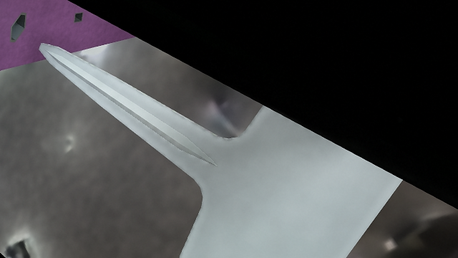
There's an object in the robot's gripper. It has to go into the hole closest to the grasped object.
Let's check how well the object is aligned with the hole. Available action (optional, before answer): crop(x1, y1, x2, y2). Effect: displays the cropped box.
crop(10, 0, 160, 150)
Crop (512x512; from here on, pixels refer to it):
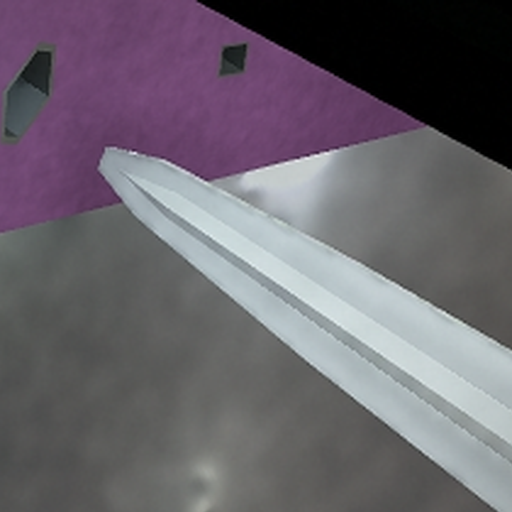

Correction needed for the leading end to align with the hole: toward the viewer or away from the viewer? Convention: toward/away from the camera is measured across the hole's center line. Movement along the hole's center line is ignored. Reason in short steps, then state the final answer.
Leading end at [106, 158], hole at [28, 94]
Gap along the axis ≈ 5.4 mm
Pushed straight in, it lands at [63, 127]
Its miss has a component of 48.2 px away from the viewer
Scale that way ≈ 9.65 px/mm
Offset = 48.2 / 9.65 = 5.0 mm
Final answer: toward

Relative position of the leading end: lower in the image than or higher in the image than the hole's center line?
lower

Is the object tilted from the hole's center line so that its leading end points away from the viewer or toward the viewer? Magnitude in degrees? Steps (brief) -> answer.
If it were straight, the object would be seen about 48° from end-on
It's seen about 52° from end-on
Its tail end leans 52 - 48 = 4° away from the viewer, so its leading end points toward the viewer
Final answer: toward, 4 deg
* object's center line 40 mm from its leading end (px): [481, 413]
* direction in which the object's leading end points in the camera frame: [-0.82, -0.53, 0.21]
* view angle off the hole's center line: 45 deg
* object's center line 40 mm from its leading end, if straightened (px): [465, 410]
